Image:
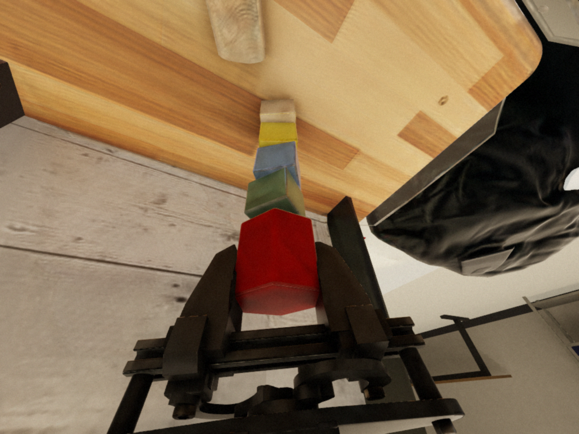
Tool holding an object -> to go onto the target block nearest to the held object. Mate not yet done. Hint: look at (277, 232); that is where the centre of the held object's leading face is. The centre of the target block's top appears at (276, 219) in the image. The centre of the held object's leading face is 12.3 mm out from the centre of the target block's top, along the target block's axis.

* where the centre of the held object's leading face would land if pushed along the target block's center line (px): (277, 216)
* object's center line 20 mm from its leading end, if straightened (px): (278, 263)
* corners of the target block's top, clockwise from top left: (242, 213), (287, 195), (307, 224), (267, 238)
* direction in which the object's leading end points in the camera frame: [-0.07, -0.76, 0.65]
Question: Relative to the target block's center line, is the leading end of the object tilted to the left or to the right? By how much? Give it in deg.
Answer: 0 deg
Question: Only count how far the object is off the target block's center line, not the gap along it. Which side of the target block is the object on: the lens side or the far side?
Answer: the lens side
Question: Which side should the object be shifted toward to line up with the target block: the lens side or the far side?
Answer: the far side
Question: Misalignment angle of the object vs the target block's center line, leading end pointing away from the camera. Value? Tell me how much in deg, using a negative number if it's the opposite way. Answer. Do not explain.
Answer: -1
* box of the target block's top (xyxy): [242, 195, 307, 238]
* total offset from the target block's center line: 2.8 mm
